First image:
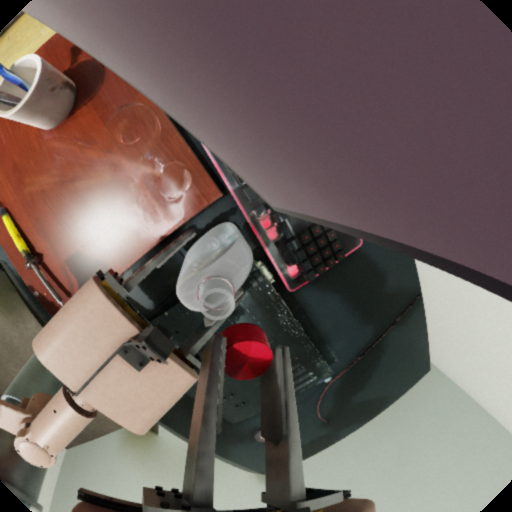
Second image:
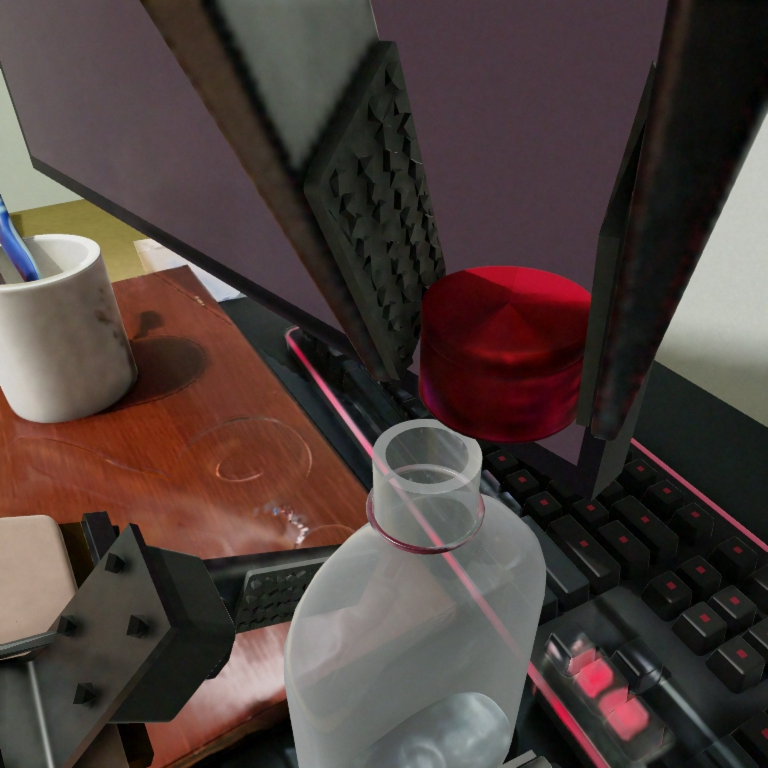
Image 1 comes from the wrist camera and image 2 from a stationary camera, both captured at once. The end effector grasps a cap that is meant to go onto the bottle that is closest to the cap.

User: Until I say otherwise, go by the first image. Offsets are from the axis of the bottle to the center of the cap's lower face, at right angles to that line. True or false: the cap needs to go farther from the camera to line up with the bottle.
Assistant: False
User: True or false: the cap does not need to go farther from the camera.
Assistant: True
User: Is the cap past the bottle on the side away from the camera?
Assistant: Yes
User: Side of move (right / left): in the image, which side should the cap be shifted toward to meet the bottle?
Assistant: Left
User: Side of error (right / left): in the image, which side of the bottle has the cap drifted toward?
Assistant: Right
